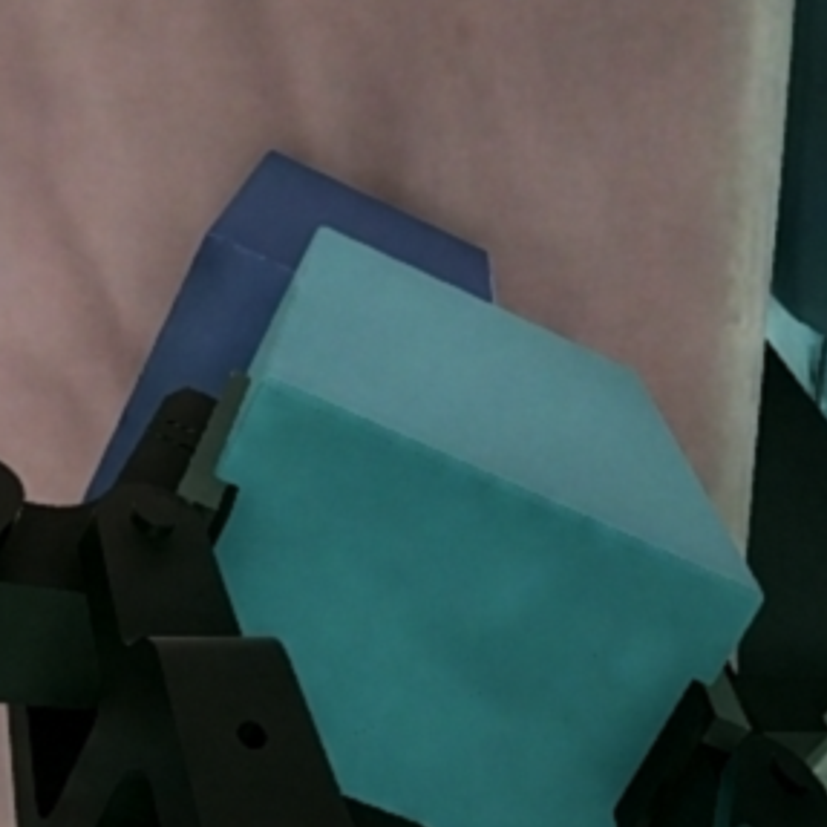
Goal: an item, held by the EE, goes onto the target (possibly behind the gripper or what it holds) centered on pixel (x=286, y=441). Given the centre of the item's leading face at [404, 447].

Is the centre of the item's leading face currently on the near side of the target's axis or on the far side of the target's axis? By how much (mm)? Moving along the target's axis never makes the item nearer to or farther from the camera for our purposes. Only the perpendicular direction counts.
7.5 mm to the near side
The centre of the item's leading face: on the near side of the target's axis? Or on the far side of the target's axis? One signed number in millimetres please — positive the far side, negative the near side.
-7.5
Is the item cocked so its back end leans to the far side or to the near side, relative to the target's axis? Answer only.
Near side
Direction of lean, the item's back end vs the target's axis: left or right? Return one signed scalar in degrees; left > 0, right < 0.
-1
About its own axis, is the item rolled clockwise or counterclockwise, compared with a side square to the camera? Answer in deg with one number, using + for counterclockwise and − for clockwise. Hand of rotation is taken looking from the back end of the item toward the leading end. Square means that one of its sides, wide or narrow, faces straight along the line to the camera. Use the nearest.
-25
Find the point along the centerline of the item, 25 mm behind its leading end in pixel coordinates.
[403, 517]
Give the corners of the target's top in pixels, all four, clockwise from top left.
[205, 229], [507, 367], [358, 629], [74, 513]
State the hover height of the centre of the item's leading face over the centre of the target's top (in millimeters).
6.3
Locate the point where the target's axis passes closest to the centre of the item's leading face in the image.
[281, 459]
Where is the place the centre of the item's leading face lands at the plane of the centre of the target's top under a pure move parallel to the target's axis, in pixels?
[406, 430]
